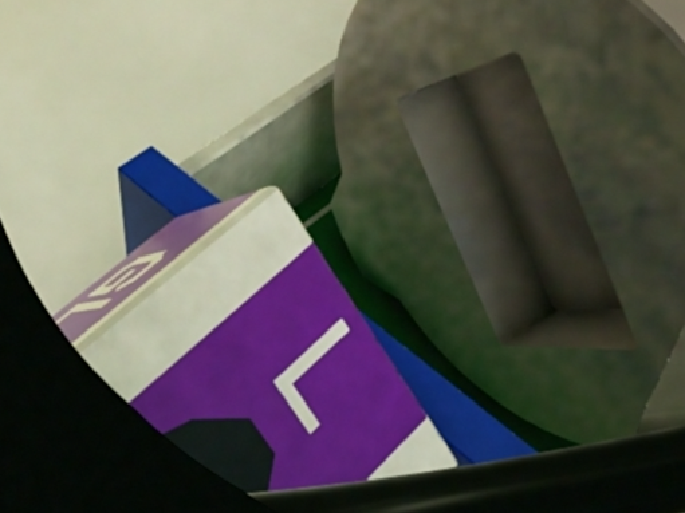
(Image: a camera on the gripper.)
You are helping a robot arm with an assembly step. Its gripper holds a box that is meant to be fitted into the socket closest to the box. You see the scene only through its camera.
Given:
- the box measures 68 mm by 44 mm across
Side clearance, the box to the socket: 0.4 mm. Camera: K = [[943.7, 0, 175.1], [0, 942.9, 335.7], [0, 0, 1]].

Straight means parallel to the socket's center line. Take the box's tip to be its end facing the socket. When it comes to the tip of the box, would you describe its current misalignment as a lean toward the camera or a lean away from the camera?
Away
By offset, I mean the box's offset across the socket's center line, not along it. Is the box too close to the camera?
Yes.
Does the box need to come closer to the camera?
No.
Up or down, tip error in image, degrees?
Up 11°
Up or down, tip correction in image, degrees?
Down 11°
